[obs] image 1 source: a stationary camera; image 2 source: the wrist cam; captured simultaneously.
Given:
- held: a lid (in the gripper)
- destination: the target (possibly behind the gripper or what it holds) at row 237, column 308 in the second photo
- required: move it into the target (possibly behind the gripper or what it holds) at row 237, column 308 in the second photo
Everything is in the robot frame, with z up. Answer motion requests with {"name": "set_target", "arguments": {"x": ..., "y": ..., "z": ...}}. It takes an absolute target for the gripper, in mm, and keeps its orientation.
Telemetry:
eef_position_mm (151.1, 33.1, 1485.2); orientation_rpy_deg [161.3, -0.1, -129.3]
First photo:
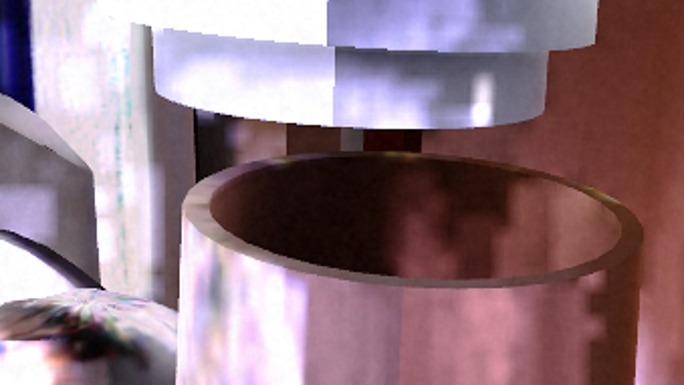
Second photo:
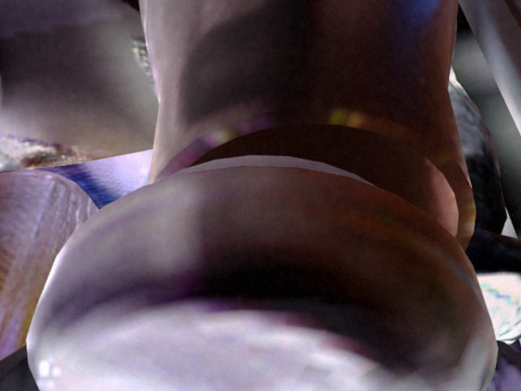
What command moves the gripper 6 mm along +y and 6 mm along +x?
{"name": "set_target", "arguments": {"x": 157.1, "y": 39.1, "z": 1485.2}}

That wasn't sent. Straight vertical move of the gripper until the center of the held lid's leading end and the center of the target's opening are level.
{"name": "set_target", "arguments": {"x": 151.1, "y": 33.1, "z": 1467.1}}
